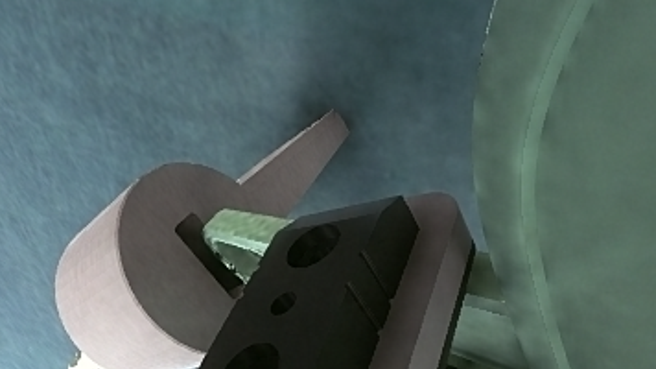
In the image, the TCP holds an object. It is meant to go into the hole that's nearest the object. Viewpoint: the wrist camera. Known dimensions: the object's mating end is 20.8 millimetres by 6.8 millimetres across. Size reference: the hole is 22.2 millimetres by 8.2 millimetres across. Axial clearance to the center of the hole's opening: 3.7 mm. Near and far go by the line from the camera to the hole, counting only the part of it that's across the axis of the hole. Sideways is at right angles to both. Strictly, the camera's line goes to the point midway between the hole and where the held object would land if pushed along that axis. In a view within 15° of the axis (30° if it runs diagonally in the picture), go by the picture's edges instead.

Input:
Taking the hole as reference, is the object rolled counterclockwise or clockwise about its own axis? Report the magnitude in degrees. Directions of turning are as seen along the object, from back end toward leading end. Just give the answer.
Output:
counterclockwise, 9°
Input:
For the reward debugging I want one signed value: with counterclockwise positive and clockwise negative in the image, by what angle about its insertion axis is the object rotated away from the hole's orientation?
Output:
9°
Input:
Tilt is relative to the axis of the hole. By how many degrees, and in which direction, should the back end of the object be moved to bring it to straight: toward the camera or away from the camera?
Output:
19°, away from the camera
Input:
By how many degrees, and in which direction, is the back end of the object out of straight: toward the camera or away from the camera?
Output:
19°, toward the camera
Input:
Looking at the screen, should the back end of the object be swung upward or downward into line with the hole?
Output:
upward
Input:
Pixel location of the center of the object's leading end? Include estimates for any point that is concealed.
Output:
(222, 245)
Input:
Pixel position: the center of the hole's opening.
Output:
(213, 256)
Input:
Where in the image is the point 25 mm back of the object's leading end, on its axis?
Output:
(284, 263)
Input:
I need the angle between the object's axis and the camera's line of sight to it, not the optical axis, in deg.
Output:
30°
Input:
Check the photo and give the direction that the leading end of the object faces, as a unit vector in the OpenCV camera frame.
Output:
[-0.59, -0.24, 0.77]
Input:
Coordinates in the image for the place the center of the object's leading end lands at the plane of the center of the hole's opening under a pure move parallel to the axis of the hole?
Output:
(214, 250)
